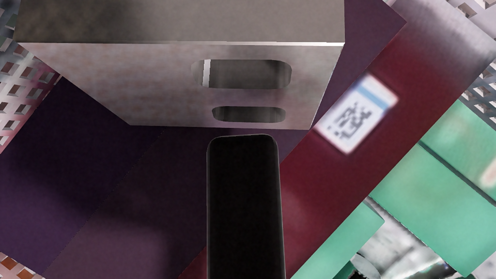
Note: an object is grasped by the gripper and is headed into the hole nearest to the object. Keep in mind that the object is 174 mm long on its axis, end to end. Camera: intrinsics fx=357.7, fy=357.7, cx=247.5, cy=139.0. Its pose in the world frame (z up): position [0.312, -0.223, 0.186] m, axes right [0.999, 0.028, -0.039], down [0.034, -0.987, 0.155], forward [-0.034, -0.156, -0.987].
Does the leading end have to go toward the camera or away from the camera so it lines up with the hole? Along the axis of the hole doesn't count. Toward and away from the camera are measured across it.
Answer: toward
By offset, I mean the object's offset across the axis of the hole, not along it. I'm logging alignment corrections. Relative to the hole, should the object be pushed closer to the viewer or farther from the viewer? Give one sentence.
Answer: It should be pushed closer to the viewer.
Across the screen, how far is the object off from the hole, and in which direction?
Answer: 1.8 mm to the left
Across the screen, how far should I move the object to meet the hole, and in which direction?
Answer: 1.8 mm to the right
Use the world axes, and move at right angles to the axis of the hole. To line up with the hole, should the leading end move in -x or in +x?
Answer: +x
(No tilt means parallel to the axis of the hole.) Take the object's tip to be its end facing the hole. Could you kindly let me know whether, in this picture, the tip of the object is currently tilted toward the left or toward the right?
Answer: The tip is tilted toward the left.
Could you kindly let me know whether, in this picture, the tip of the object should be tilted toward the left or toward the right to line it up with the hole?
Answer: The tip should be tilted toward the right.
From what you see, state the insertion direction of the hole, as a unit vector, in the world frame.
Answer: [0.00, 0.92, -0.38]
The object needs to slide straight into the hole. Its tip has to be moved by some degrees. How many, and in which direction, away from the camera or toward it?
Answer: 8.6 degrees, toward the camera.
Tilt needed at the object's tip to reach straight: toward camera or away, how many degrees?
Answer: Toward, 8.6°
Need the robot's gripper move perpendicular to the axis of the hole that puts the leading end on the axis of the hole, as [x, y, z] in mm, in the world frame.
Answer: [2.0, 1.5, 3.6]
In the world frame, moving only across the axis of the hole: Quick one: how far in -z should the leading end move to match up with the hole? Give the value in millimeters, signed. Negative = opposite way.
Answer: -3.6
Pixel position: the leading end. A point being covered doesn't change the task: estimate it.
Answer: (241, 139)
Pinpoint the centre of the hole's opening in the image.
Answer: (248, 114)
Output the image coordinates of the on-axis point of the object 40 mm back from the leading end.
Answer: (246, 264)
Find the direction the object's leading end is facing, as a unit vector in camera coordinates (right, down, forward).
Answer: [-0.04, -0.93, 0.38]
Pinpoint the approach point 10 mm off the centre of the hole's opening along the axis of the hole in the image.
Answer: (247, 144)
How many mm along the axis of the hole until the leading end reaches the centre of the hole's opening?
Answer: 7.7 mm
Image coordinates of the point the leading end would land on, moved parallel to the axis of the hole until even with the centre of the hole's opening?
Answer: (242, 118)
